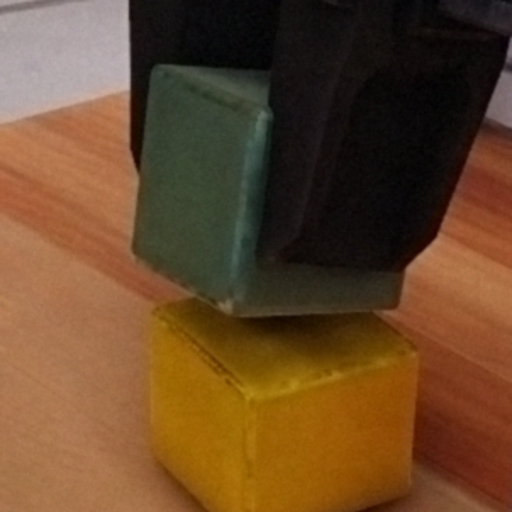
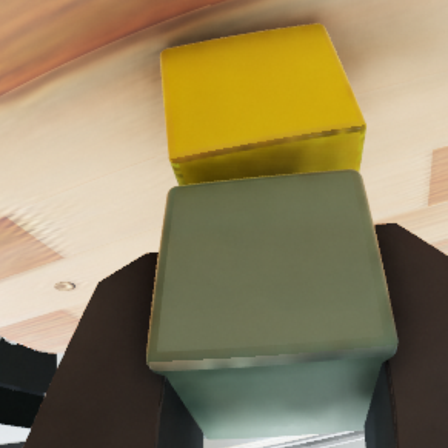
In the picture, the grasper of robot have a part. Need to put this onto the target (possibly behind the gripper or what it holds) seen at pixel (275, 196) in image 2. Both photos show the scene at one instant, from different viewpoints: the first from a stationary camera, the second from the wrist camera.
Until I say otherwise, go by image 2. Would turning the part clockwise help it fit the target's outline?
Yes.

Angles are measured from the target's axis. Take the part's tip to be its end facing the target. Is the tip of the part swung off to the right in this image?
Yes.

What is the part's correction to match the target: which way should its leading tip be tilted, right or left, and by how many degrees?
Left, 7 degrees

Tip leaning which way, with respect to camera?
Away from the camera.

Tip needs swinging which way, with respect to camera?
Toward the camera.

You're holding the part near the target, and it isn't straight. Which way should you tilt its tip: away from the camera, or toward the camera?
toward

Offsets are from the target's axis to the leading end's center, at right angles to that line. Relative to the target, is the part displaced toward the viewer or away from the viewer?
Away from the viewer

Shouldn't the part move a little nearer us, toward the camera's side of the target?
Yes

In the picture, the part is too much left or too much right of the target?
Too much left

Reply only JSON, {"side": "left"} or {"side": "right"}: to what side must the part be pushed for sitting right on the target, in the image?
{"side": "right"}

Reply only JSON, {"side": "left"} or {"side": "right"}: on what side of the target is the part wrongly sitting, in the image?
{"side": "left"}
